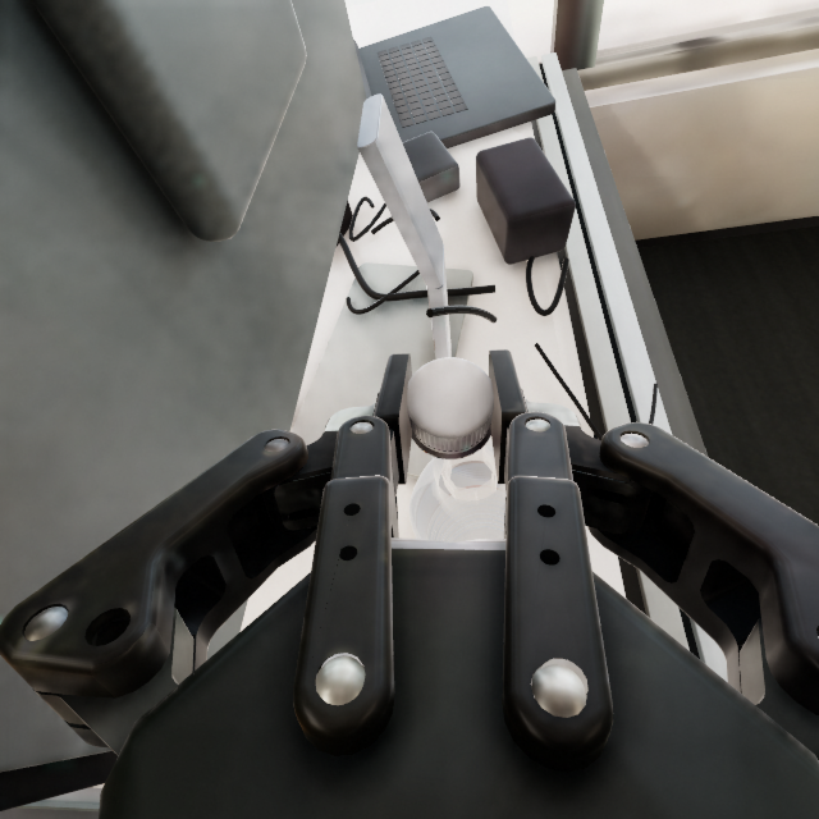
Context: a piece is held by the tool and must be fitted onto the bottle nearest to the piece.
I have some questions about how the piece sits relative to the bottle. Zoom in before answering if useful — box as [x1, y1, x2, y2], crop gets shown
[380, 370, 550, 540]
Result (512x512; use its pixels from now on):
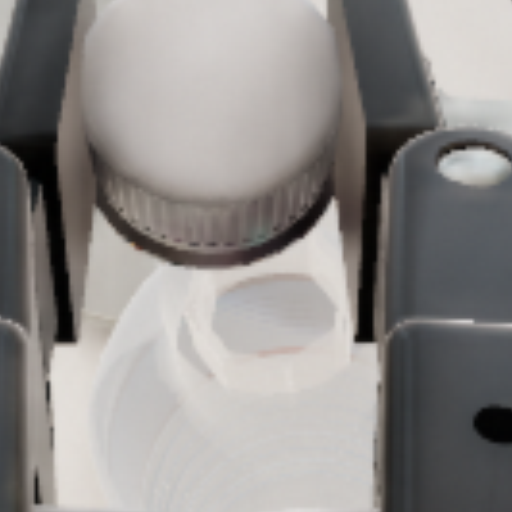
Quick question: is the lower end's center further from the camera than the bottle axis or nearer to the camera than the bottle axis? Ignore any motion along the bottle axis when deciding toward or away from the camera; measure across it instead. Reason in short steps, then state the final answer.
Lower end at (211, 145), bottle at (268, 291)
Gap along the axis ≈ 36.6 mm
Pushed straight on, it lands at (240, 289)
Its miss has a component of 7.4 px further from the camera
Scale that way ≈ 7.35 px/mm
Offset = 7.4 / 7.35 = 1.0 mm
=> Further
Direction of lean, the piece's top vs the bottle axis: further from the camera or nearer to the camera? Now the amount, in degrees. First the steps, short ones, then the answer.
If it were straight, the piece would be seen about 30° from end-on
It's seen about 24° from end-on
Its top leans 30 - 24 = 6° nearer to the camera, so its lower end points further from the camera
=> 6 degrees nearer
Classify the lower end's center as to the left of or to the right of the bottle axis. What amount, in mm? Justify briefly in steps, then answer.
Lower end at (211, 145), bottle at (268, 291)
Gap along the axis ≈ 36.6 mm
Pushed straight on, it lands at (240, 289)
Its miss has a component of 27.5 px to the left
Scale that way ≈ 8.01 px/mm
Offset = 27.5 / 8.01 = 3.4 mm
=> 3.4 mm left
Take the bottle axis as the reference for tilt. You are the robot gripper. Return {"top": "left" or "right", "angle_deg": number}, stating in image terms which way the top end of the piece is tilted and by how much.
{"top": "right", "angle_deg": 4}
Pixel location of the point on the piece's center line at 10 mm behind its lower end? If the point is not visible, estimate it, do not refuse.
(210, 104)
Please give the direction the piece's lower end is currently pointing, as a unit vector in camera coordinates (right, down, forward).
[0.09, 0.42, 0.90]
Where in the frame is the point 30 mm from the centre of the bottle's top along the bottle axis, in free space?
(250, 178)
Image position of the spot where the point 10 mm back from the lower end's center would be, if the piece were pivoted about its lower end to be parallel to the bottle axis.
(201, 95)
